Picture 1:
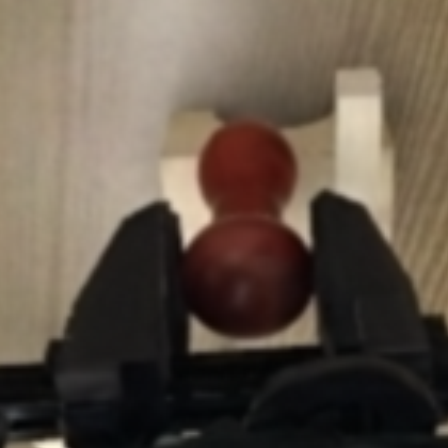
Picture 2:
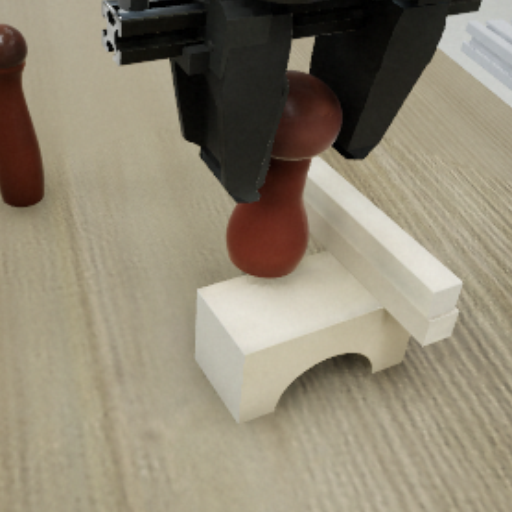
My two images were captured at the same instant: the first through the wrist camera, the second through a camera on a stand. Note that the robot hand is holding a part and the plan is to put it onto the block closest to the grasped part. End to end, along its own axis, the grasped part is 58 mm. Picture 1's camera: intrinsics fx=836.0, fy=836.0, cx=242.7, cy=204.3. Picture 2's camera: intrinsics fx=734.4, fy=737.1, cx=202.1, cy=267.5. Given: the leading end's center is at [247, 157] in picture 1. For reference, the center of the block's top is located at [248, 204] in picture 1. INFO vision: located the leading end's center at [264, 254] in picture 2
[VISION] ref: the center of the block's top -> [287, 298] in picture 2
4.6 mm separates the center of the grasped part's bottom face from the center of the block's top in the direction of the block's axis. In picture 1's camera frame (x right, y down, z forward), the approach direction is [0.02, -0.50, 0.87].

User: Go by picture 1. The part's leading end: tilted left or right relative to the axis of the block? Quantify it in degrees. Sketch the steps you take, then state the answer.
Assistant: Leading end at [247, 157]
50 mm back along its center line: [247, 285]
If it were straight, that would be at [242, 271]
The difference has a component of 5.4 px right
At about 5.0 px/mm, that's 5.4 / 5.0 = 1.1 mm
Its tail end leans asin(1.1 / 50) = 1° that way, so its leading end points left
Answer: 1° left
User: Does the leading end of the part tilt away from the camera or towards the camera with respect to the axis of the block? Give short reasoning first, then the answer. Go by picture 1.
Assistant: Leading end at [247, 157]
50 mm back along its center line: [247, 285]
If it were straight, that would be at [242, 271]
The difference has a component of 14.3 px away from the camera
At about 4.11 px/mm, that's 14.3 / 4.11 = 3.5 mm
Its tail end leans asin(3.5 / 50) = 4° that way, so its leading end points towards the camera
Answer: towards
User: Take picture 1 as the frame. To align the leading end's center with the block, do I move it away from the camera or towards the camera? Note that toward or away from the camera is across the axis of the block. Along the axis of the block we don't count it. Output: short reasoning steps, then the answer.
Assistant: Picture 1: leading end at [247, 157], block at [248, 204]
Picture 2: leading end at [264, 254], block at [287, 298]
Let g be the gap along the axis, d the offset away from picture 1's camera, and s the offset to the right in picture 1
s ≈ -0.7 mm
In picture 1 it looks -11.6 mm out along the axis: 0.5 g + 0.87 d = -11.6
In picture 2 it looks 12.2 mm out along the axis: 0.76 g - 0.56 d + 0.33 s = 12.2
Solving: g = 4.6 mm, d = -16.0 mm
Answer: away
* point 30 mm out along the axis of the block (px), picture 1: [246, 268]
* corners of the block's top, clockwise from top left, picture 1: [157, 158], [332, 149], [334, 247], [170, 254]
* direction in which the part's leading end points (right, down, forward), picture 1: [0.01, -0.56, 0.83]
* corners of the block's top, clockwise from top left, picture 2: [196, 288], [323, 250], [380, 308], [244, 354]
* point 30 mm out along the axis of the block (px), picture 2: [299, 213]
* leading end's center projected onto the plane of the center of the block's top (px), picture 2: [262, 265]
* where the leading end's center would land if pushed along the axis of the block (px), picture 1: [247, 149]
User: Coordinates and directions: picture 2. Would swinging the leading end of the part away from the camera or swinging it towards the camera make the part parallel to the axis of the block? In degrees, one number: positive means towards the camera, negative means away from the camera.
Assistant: +3
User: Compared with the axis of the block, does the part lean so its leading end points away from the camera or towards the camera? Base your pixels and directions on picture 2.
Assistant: away
